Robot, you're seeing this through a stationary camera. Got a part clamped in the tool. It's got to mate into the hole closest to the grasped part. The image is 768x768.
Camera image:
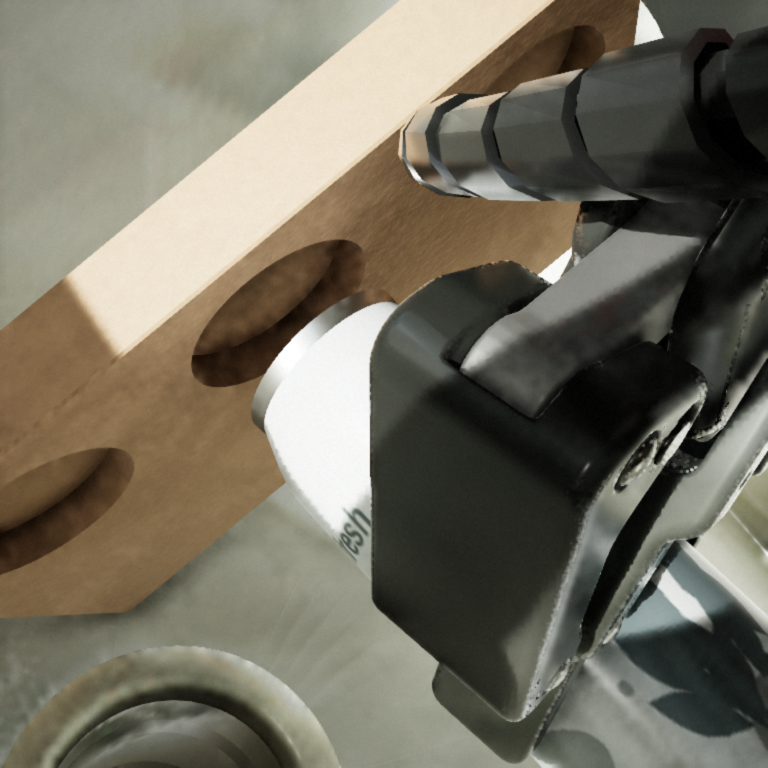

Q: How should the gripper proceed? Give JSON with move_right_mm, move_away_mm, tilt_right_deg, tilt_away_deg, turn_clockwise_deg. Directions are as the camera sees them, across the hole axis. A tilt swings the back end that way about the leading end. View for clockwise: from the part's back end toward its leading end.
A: {"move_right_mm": -1.2, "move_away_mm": -3.0, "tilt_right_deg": -6, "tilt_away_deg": 2, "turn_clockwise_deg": 0}
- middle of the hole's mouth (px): (282, 316)
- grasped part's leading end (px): (324, 361)
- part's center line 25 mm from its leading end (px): (400, 437)
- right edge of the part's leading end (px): (391, 297)
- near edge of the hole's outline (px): (251, 278)
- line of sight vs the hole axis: 66 deg
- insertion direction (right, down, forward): [-0.61, -0.74, 0.29]
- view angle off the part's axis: 68 deg
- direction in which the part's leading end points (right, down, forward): [-0.68, -0.67, 0.31]
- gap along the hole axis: 14 mm
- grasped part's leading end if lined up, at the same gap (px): (317, 361)
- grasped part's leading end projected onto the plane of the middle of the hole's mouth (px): (289, 317)
